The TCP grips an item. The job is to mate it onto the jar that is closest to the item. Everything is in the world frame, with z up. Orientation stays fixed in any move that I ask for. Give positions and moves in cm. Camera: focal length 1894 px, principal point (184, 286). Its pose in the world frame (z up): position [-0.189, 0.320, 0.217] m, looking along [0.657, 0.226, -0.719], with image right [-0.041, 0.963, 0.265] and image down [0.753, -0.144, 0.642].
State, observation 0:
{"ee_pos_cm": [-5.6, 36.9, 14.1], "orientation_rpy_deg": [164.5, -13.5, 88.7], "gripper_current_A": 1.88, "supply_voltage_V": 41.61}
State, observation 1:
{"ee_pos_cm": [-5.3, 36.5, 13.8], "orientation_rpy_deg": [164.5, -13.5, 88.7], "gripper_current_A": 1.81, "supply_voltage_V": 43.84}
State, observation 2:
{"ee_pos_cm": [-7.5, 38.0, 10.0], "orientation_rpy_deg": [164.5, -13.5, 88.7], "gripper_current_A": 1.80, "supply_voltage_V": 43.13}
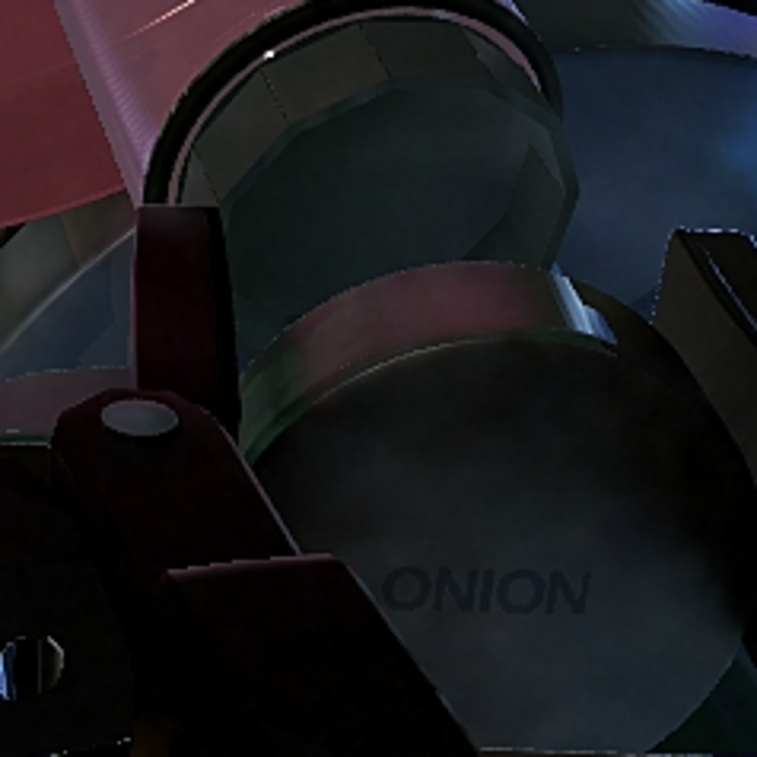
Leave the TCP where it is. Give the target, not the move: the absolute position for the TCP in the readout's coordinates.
[-7.5, 38.0, 10.0]
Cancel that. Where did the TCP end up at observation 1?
[-5.3, 36.5, 13.8]
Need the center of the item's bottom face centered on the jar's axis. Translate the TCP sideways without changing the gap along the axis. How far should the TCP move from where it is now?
[-0.2, 0.6, 0.0]
